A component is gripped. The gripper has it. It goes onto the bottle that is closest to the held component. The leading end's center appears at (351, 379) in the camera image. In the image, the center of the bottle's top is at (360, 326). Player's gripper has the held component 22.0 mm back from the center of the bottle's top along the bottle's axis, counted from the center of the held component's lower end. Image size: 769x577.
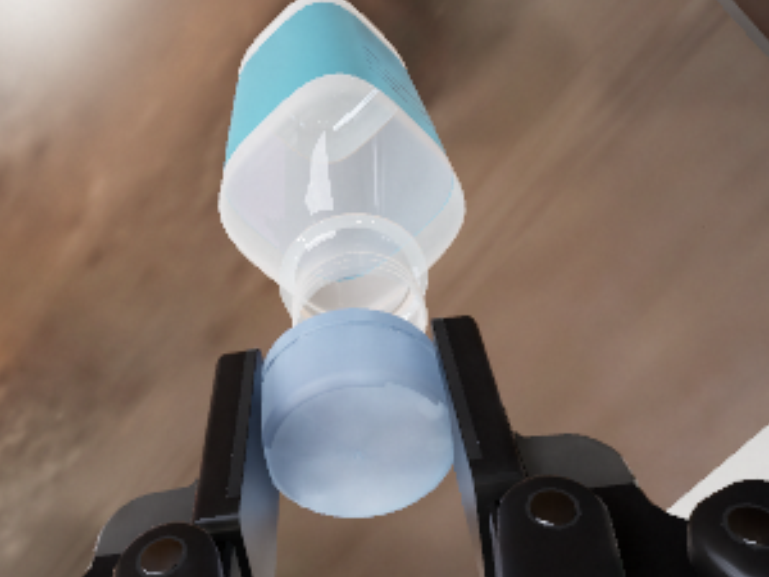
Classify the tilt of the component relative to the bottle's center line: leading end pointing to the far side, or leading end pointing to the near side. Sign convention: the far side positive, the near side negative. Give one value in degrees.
-2

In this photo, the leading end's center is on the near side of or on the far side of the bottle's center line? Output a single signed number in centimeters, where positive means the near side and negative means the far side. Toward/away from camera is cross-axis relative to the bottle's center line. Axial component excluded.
0.62

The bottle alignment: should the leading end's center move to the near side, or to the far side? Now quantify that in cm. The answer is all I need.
0.62 cm to the far side

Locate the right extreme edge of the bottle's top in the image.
(428, 317)

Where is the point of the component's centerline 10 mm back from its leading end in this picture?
(356, 424)

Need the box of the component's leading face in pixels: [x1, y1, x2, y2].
[260, 306, 442, 446]

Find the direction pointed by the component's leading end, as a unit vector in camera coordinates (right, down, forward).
[-0.03, -0.44, 0.90]

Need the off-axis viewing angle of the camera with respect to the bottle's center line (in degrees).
37

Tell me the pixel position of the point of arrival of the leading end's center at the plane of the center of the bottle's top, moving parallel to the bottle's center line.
(342, 302)

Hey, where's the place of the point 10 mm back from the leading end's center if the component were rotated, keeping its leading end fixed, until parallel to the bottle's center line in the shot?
(356, 422)
